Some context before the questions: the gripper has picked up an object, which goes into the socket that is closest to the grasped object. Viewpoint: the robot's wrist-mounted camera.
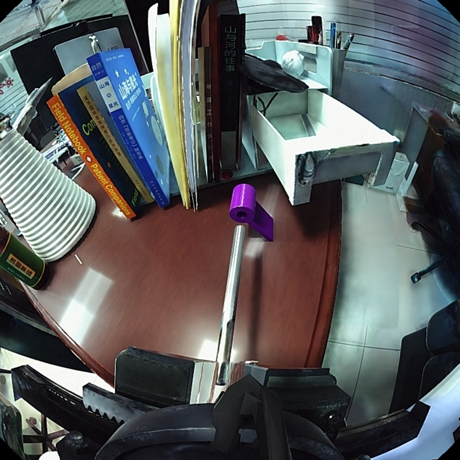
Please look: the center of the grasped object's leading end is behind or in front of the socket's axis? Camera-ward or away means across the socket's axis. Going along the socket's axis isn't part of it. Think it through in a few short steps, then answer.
Leading end at (240, 227), socket at (241, 215)
Gap along the axis ≈ 18.6 mm
Pushed straight in, it lands at (242, 212)
Its miss has a component of 2.6 px toward the viewer
Scale that way ≈ 0.65 px/mm
Offset = 2.6 / 0.65 = 4.0 mm
Answer: in front
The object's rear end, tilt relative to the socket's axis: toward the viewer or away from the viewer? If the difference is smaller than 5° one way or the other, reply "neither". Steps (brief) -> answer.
If it were straight, the object would be seen about 53° from end-on
It's seen about 51° from end-on
Its rear end leans 53 - 51 = 2° toward the viewer, so its leading end points away from the viewer
Answer: neither
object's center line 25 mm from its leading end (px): (237, 248)
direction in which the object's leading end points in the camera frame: [0.12, -0.78, 0.62]
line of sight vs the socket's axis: 49°
